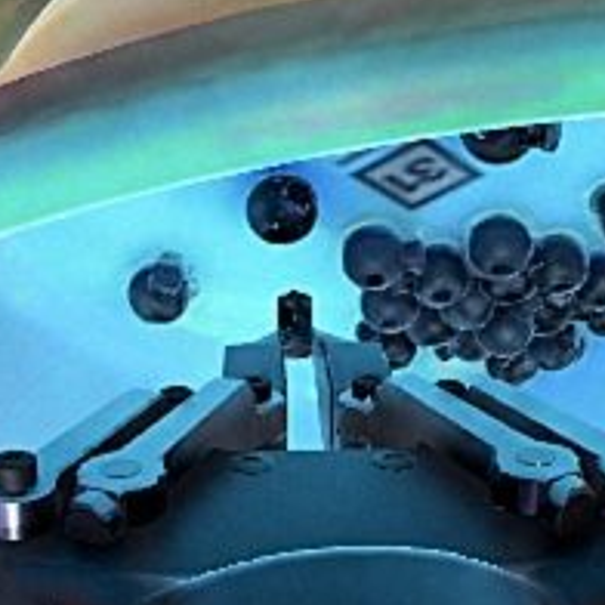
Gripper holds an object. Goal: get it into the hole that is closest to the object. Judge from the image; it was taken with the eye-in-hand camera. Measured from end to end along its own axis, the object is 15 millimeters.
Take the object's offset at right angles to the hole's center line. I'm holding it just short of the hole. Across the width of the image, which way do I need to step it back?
To the left.
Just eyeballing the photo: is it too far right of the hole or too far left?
It's too far right.
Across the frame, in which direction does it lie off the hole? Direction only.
right
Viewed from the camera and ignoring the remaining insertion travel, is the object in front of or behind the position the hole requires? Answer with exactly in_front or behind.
behind
